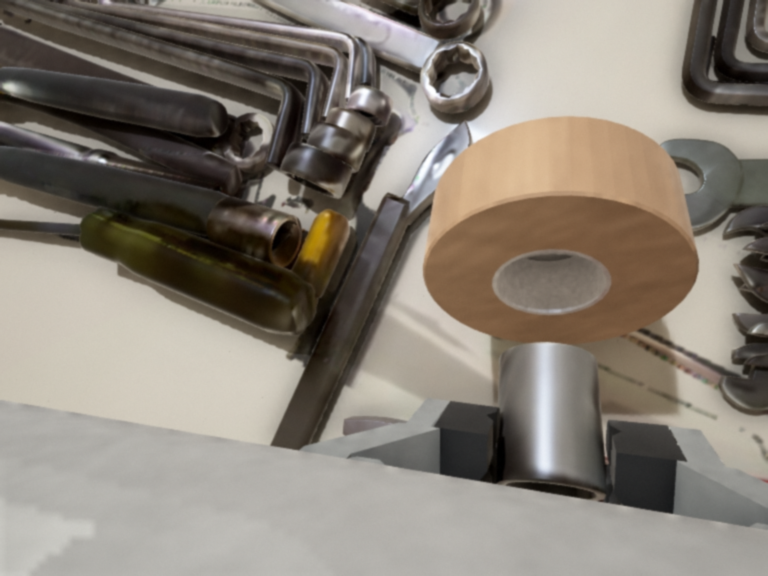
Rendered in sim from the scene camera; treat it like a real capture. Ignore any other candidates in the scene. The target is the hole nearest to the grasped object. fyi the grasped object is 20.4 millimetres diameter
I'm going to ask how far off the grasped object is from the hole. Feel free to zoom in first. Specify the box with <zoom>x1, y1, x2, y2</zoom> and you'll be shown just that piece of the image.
<zoom>388, 150, 768, 530</zoom>
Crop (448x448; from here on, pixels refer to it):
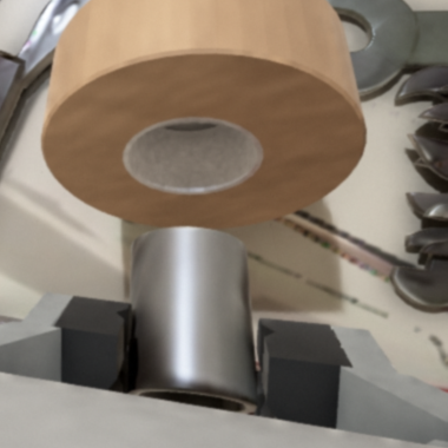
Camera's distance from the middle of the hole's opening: 11.8 cm
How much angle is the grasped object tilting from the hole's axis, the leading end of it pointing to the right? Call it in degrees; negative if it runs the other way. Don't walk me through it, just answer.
-1
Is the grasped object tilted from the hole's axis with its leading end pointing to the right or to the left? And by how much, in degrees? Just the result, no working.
Left, 1°
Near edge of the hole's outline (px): [189, 120]
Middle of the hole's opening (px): [190, 159]
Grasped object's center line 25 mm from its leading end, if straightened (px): [188, 389]
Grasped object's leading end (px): [187, 247]
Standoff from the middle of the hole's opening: 17.0 mm
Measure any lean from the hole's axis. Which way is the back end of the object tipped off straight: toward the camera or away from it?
The back end is tipped away from the camera.
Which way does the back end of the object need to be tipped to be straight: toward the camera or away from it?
The back end needs to be tipped toward the camera.
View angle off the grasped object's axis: 69°
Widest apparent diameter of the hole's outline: 129 px
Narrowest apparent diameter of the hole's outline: 71 px
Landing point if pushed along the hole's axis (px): [186, 170]
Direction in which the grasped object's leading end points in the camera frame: [0.13, -0.87, 0.47]
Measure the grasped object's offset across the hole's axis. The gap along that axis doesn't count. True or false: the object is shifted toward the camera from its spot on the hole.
False
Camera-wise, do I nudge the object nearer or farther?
nearer
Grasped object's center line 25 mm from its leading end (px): [190, 392]
